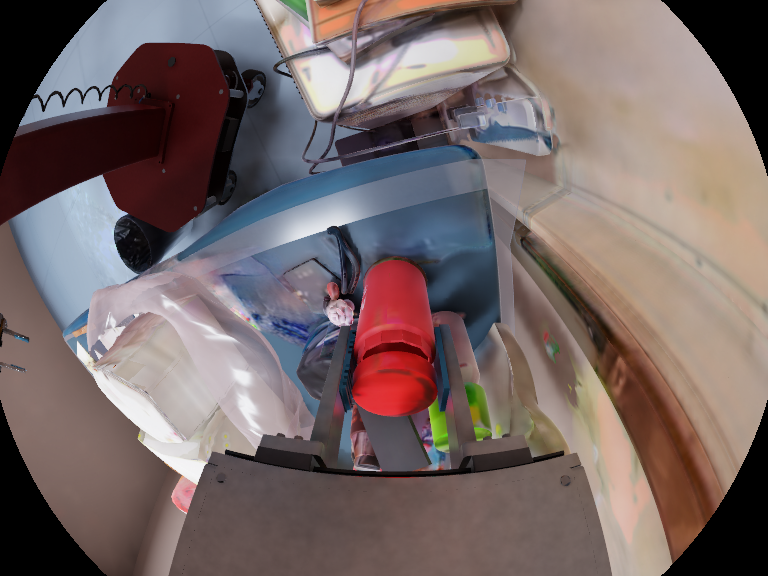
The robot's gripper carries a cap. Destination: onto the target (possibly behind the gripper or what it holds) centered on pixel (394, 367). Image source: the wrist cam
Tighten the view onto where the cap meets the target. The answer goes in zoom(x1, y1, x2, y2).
zoom(310, 310, 460, 460)
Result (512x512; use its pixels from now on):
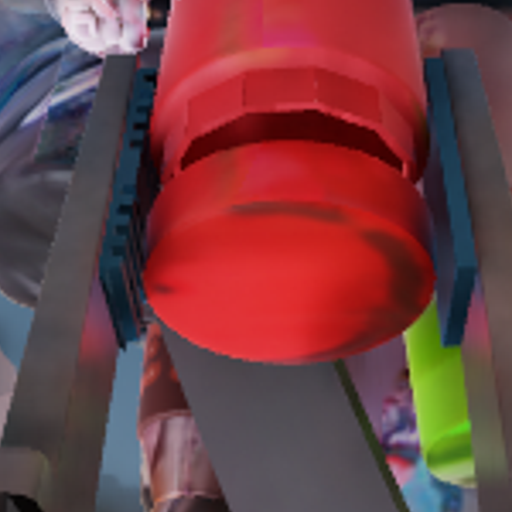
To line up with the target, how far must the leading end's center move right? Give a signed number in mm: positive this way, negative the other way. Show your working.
Leading end at [290, 235], target at [289, 194]
Gap along the axis ≈ 0.8 mm
Pushed straight on, it lands at [290, 231]
Its miss has a component of 0.7 px right
Scale that way ≈ 6.14 px/mm
Offset = 0.7 / 6.14 = 0.1 mm
Answer: -0.1
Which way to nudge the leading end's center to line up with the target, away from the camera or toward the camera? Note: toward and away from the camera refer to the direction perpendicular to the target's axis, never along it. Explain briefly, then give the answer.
Leading end at [290, 235], target at [289, 194]
Gap along the axis ≈ 0.8 mm
Pushed straight on, it lands at [290, 231]
Its miss has a component of 36.6 px away from the camera
Scale that way ≈ 3.91 px/mm
Offset = 36.6 / 3.91 = 9.4 mm
Answer: Toward
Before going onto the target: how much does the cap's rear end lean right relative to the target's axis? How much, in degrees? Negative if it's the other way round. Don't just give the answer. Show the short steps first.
Leading end at [290, 235]
10 mm back along its center line: [289, 283]
If it were straight, that would be at [289, 283]
The difference has a component of 0.2 px left
At about 6.31 px/mm, that's 0.2 / 6.31 = 0.0 mm
Its rear end leans asin(0.0 / 10) = 0° that way
Answer: 0
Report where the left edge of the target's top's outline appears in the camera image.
[161, 192]
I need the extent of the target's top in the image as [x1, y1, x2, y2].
[161, 102, 416, 270]
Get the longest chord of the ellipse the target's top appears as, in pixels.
255 px
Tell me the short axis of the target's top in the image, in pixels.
167 px
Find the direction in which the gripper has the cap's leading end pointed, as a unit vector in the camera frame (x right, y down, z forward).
[0.04, -0.54, 0.84]
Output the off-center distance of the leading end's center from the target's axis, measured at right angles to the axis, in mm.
9.4 mm
